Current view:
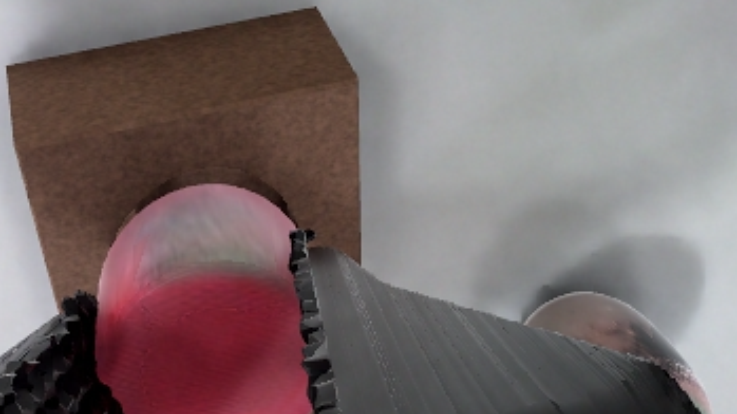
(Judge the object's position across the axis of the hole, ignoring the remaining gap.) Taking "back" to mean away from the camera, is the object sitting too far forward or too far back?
too far forward
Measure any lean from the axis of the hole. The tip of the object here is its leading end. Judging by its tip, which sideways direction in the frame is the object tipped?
Right
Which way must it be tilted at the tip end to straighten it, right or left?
left
